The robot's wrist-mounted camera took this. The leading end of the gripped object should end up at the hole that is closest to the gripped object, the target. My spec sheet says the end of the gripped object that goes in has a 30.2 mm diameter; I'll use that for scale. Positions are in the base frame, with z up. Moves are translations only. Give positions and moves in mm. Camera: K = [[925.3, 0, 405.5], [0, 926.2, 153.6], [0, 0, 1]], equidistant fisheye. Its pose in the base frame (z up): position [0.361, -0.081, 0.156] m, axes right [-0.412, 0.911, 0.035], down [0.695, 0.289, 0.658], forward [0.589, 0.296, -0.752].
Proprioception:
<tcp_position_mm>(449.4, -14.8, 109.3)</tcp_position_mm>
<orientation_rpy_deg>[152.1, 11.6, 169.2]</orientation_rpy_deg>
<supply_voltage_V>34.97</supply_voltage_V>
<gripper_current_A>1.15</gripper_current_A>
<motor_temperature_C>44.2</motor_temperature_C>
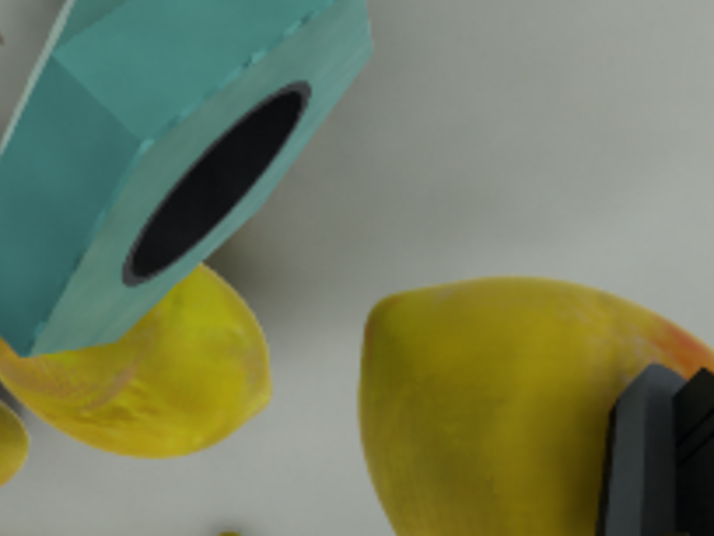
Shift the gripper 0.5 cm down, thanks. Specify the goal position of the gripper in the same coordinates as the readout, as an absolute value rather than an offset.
(449.4, -14.8, 104.3)
